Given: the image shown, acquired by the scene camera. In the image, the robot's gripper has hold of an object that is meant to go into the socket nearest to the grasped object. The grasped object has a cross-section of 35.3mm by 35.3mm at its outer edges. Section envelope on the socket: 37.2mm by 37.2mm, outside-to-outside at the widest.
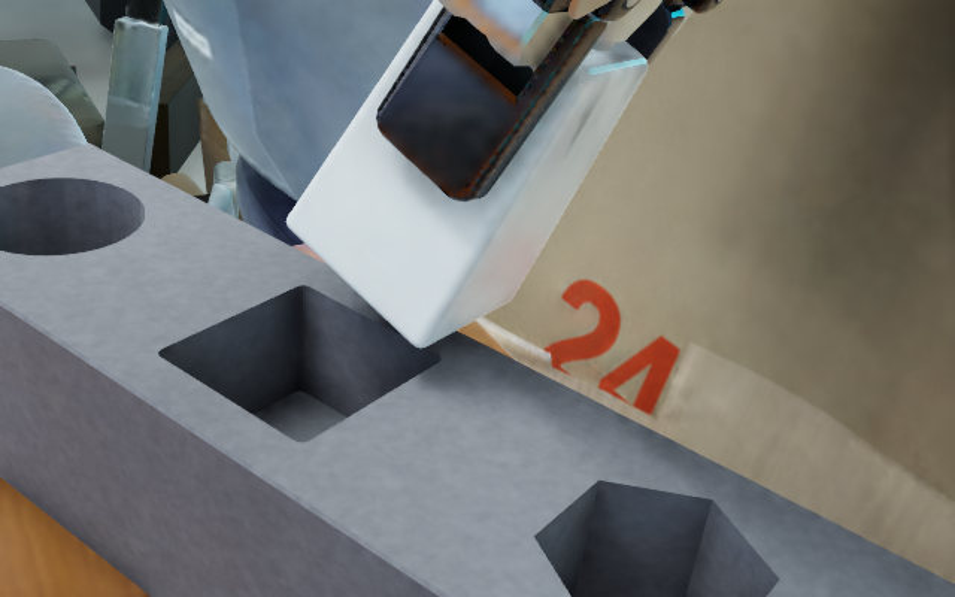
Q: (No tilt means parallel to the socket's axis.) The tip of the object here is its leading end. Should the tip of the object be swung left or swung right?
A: It should be swung right.
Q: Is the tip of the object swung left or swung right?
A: It's swung left.
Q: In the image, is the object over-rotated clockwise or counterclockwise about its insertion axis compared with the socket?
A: counterclockwise
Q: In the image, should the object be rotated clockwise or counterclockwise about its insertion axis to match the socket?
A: clockwise
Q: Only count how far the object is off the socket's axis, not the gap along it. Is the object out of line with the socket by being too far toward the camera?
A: No
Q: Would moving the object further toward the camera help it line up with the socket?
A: Yes
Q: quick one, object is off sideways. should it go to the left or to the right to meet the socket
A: to the left
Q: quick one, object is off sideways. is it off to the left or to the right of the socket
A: to the right
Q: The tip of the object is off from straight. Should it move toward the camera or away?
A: toward
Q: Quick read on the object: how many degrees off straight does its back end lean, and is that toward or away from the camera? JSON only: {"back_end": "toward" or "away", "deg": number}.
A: {"back_end": "toward", "deg": 6}
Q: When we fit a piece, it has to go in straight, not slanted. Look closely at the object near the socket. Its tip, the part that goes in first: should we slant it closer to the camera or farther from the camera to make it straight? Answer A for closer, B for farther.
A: A
